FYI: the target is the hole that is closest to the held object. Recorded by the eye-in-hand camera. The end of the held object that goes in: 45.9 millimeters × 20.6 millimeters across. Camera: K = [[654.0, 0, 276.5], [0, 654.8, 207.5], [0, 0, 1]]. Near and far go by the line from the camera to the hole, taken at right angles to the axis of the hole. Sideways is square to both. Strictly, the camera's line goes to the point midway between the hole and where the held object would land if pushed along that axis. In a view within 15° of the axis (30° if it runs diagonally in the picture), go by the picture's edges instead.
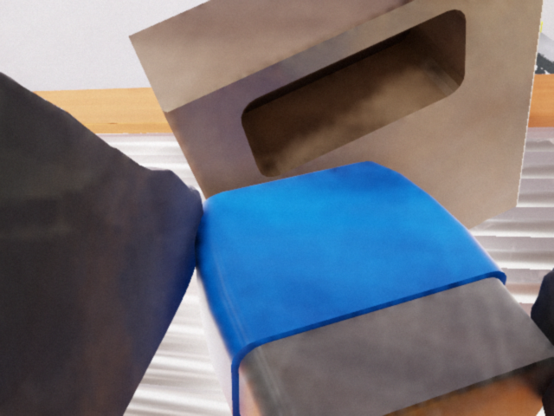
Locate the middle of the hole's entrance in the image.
[359, 97]
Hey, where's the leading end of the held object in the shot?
[288, 207]
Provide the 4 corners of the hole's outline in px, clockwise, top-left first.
[235, 107], [466, 2], [464, 88], [263, 183]
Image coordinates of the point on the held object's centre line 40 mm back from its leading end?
[387, 372]
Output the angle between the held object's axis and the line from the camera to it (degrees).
46.3 deg
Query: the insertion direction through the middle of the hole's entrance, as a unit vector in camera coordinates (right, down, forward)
[-0.38, -0.69, 0.62]
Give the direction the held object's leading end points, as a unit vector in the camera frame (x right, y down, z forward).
[-0.36, -0.62, 0.70]
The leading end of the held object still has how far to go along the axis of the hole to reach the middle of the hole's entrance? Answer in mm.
10.0 mm
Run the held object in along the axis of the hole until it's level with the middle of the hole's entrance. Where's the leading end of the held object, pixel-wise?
[269, 174]
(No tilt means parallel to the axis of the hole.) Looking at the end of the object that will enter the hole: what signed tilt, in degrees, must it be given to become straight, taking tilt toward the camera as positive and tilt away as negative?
5.7°
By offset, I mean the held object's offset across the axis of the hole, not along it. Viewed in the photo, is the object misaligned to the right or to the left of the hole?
Left
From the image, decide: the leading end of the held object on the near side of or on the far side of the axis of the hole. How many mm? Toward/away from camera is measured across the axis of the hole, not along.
Far side, 3.8 mm
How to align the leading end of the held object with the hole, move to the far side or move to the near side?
Near side
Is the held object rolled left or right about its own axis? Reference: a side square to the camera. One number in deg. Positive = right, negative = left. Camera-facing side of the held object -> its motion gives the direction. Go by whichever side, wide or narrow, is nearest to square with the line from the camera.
25.0
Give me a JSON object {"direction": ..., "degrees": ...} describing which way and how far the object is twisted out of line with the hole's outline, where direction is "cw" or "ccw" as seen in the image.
{"direction": "cw", "degrees": 17.1}
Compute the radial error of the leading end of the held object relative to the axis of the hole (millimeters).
23.6 mm
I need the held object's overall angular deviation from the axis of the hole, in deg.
6.0 deg
